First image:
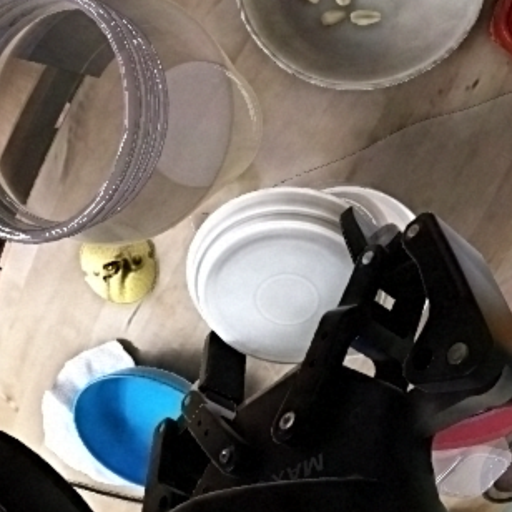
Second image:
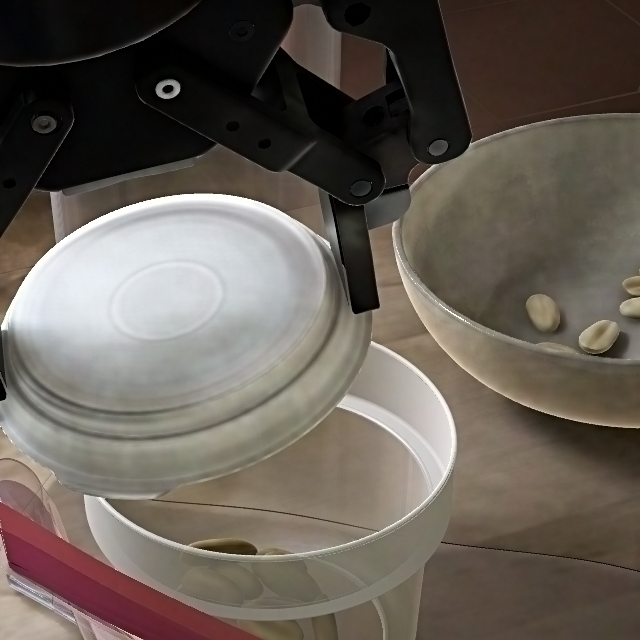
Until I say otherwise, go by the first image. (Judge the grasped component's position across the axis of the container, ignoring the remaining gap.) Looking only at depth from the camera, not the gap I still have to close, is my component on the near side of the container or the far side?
It's on the near side.

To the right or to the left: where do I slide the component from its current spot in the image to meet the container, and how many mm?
To the right, 28 mm

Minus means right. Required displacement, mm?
-28 mm

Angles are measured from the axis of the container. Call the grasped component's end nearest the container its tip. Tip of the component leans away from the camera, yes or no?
No

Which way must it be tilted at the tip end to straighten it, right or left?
left
